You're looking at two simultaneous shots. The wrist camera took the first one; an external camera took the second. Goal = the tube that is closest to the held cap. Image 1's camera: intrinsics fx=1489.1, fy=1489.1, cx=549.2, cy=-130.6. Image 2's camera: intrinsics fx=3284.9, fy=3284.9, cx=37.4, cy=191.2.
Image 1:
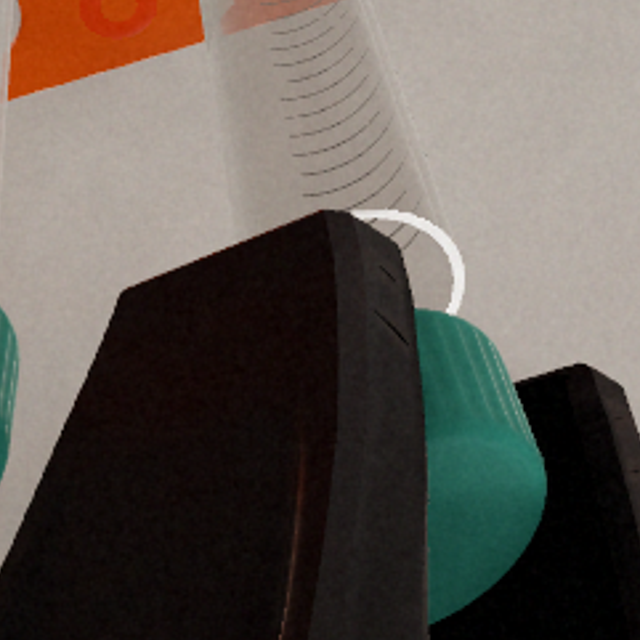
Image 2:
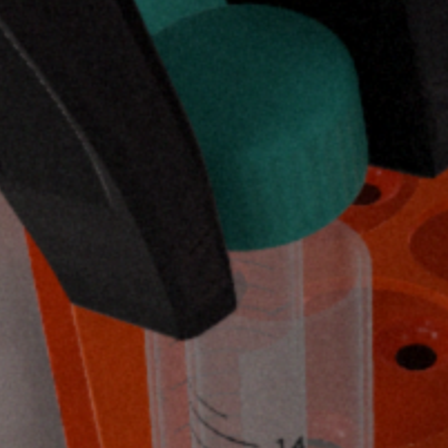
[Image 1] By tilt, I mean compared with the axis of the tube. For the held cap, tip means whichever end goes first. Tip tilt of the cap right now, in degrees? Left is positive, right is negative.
+5°
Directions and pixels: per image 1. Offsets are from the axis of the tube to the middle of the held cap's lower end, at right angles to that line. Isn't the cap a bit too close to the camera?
No
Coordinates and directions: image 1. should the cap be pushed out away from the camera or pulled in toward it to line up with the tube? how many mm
pulled in toward the camera, 2.0 mm
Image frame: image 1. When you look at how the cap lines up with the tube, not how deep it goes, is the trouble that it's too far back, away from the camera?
Yes
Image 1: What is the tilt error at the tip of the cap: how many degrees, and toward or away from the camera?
3° toward the camera
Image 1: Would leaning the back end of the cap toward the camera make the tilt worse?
No
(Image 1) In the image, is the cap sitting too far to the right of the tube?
No
